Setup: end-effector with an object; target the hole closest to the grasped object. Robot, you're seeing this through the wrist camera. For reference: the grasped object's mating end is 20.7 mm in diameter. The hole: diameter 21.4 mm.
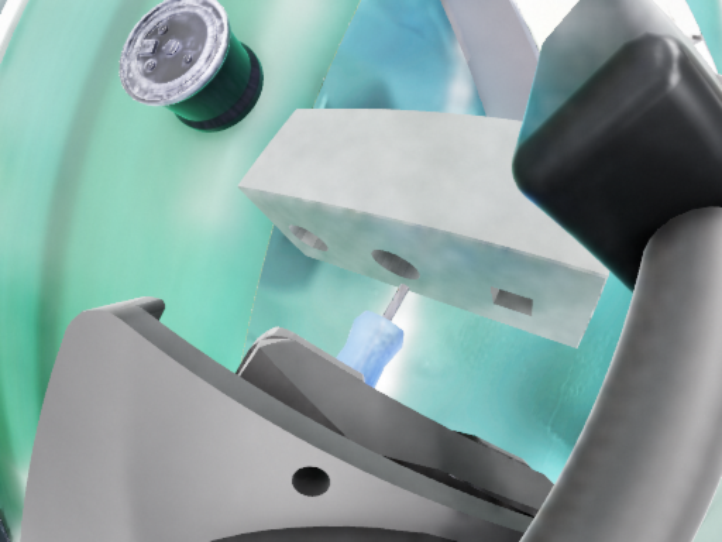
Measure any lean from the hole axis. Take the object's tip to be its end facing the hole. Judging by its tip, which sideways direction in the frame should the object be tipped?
Left

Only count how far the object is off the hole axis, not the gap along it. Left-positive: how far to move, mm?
7.2 mm

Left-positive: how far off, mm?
-7.2 mm

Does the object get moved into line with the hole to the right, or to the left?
left
